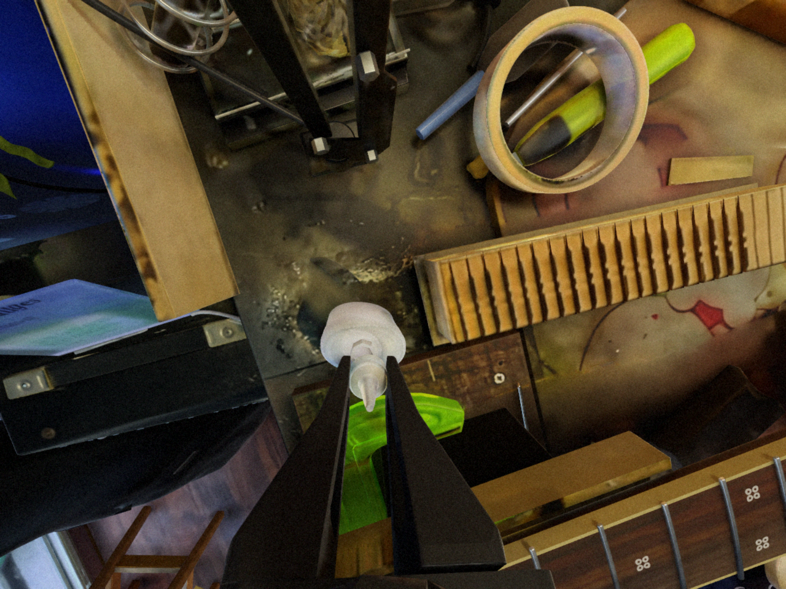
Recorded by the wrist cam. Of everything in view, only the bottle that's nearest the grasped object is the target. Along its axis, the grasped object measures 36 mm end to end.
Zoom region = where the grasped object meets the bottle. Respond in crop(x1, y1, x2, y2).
crop(310, 310, 420, 420)
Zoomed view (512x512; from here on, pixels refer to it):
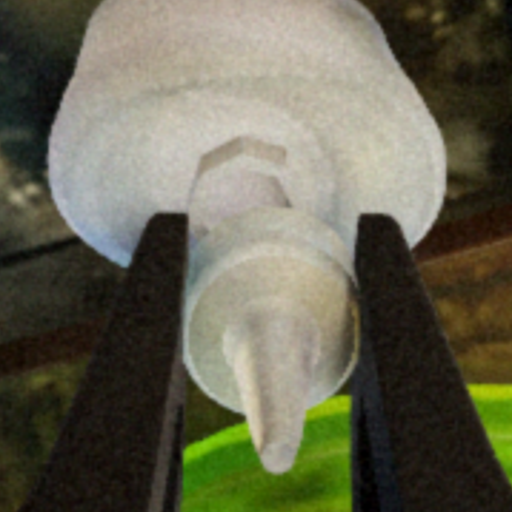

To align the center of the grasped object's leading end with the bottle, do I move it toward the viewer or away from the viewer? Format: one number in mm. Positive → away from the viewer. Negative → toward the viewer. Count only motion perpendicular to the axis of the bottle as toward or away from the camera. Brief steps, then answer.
Leading end at [270, 291], bottle at [247, 213]
Gap along the axis ≈ 15.1 mm
Pushed straight on, it lands at [265, 239]
Its miss has a component of 28.1 px away from the viewer
Scale that way ≈ 9.39 px/mm
Offset = 28.1 / 9.39 = 3.0 mm
=> -3.0

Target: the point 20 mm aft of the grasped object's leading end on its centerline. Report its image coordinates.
[274, 374]

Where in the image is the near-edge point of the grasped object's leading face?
[264, 206]

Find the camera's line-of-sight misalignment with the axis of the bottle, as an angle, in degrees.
17

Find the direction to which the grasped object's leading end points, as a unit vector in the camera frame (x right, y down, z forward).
[-0.09, -0.12, 0.99]

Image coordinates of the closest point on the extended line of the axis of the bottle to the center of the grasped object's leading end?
[250, 262]
